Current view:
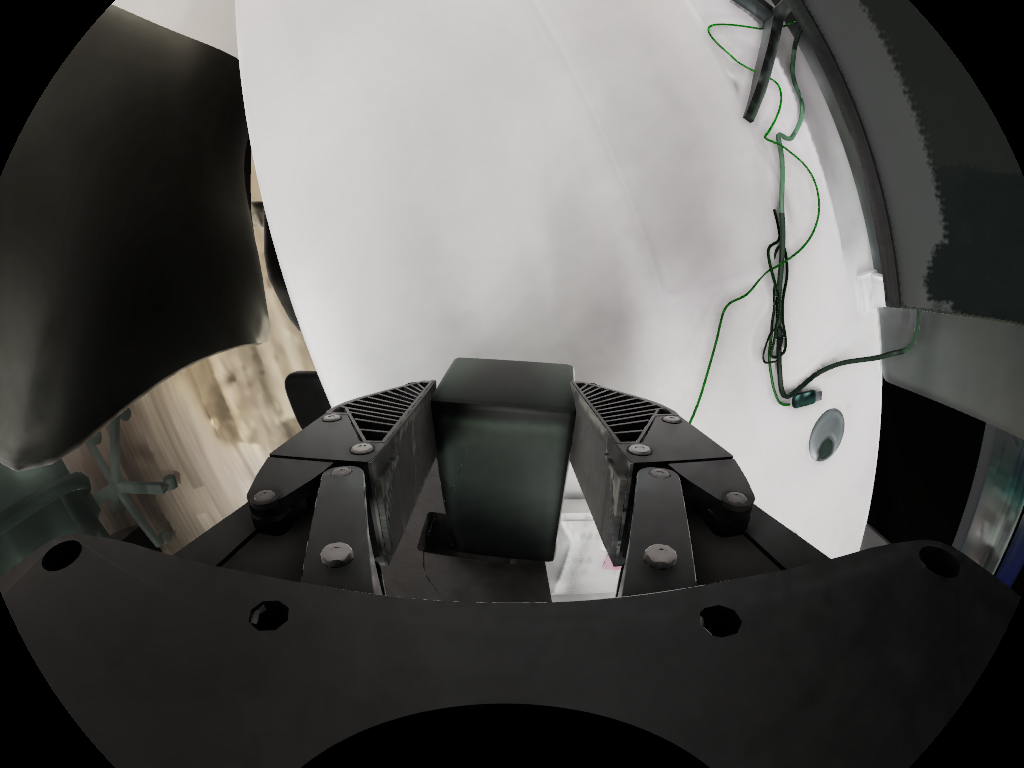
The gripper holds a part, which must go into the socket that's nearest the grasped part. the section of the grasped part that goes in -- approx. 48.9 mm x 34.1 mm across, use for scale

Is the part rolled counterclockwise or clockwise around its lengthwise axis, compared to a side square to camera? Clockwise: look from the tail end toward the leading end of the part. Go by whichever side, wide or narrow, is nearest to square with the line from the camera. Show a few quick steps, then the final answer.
Across its leading end, its midline runs from (461, 526) to (555, 535)
Square to the camera, that would run from (460, 531) to (554, 531)
So it's rolled about 7° clockwise
Final answer: clockwise

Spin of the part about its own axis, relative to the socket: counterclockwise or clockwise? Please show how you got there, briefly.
Across its leading end, its midline runs from (461, 526) to (555, 535)
Matched to the socket, that would run from (460, 531) to (554, 531)
So it's rolled about 7° clockwise
Final answer: clockwise

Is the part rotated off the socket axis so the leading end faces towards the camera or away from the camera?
away

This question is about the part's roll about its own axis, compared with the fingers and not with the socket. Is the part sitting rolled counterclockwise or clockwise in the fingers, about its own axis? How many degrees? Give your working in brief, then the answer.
Across its leading end, its midline runs from (461, 526) to (555, 535)
Square in the fingers, that would run from (460, 531) to (554, 531)
So it's rolled about 8° clockwise
Final answer: clockwise, 8°

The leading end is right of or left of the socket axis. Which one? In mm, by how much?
right, 17.8 mm

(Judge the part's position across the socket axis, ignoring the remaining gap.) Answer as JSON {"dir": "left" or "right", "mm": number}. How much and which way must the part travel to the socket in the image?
{"dir": "left", "mm": 17.8}

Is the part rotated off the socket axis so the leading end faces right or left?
right

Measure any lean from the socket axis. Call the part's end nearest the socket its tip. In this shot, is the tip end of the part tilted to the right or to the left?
It's tilted to the right.

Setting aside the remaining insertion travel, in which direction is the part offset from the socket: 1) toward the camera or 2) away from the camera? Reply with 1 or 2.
1

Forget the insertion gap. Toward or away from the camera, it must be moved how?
Away from the camera

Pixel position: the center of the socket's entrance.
(470, 537)

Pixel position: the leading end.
(507, 531)

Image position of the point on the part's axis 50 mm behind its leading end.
(507, 458)

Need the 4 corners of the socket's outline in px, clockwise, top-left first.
(427, 511), (517, 524), (521, 565), (416, 550)

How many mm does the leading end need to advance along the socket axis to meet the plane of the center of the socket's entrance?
9.4 mm

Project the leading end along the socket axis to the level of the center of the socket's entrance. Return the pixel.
(504, 546)

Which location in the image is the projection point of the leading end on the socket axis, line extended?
(473, 522)

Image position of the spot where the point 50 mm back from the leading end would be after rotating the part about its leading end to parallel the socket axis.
(526, 441)
